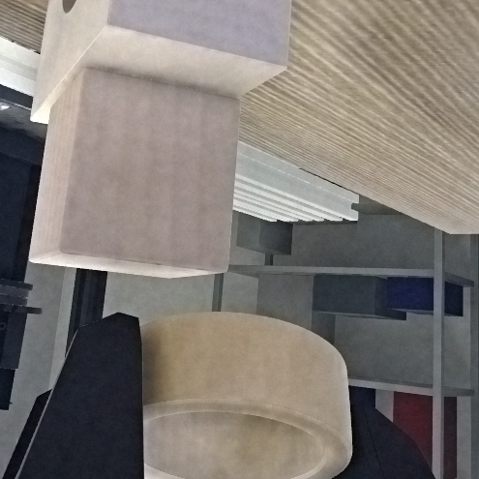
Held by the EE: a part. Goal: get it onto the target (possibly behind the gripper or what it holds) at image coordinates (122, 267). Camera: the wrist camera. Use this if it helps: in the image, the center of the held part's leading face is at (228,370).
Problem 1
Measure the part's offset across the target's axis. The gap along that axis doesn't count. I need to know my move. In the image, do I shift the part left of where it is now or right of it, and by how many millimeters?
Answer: Left of it, 20.3 mm
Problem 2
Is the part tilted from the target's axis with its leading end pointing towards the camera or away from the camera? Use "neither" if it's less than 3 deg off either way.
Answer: away
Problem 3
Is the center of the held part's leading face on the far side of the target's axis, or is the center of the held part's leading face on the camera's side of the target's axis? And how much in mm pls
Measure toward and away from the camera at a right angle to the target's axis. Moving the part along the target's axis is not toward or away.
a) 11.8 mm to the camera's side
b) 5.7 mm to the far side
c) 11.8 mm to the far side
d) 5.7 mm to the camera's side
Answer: b
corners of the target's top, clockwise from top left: (25,262), (58,252), (231,274), (171,279)
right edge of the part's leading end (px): (344,381)
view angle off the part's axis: 64 deg
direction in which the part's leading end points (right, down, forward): [0.07, -0.72, 0.69]
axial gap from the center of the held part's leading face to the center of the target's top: 15.7 mm
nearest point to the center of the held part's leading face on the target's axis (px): (111,360)
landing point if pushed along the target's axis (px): (235,280)
